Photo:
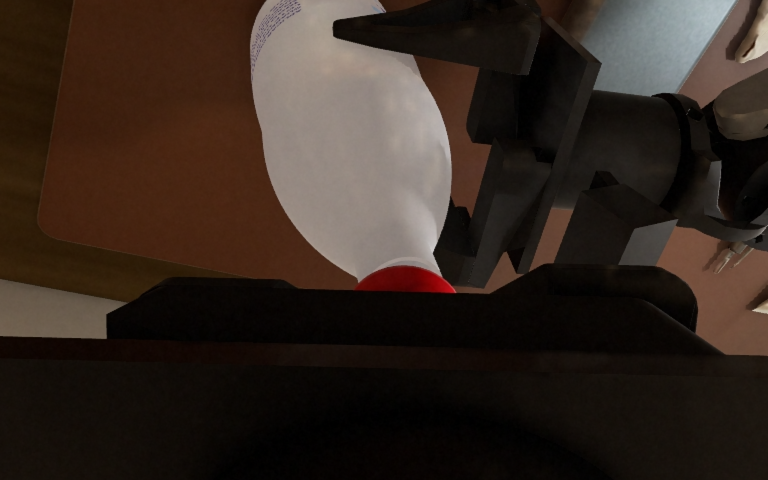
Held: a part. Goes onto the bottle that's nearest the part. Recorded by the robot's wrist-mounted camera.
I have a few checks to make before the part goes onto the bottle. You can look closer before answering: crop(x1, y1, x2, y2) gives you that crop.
crop(270, 150, 540, 420)
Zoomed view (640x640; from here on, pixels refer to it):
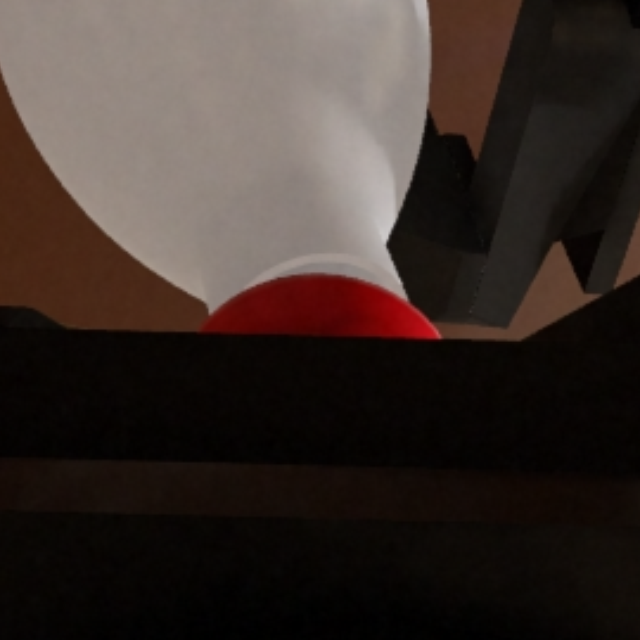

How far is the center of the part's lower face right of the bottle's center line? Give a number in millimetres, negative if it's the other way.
-2.2

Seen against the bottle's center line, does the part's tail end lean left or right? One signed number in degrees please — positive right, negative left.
-9

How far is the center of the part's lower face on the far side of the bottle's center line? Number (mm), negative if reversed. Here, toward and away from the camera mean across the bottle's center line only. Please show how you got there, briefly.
Leading end at (316, 398), bottle at (315, 334)
Gap along the axis ≈ 21.0 mm
Pushed straight on, it lands at (280, 283)
Its miss has a component of 58.5 px towards the camera
Scale that way ≈ 6.22 px/mm
Offset = 58.5 / 6.22 = 9.4 mm
Answer: -9.4

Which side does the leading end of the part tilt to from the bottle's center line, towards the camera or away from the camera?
away

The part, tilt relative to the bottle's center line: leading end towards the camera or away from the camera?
away

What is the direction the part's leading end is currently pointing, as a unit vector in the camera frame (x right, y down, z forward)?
[0.03, -0.40, 0.92]

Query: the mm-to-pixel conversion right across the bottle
8.0
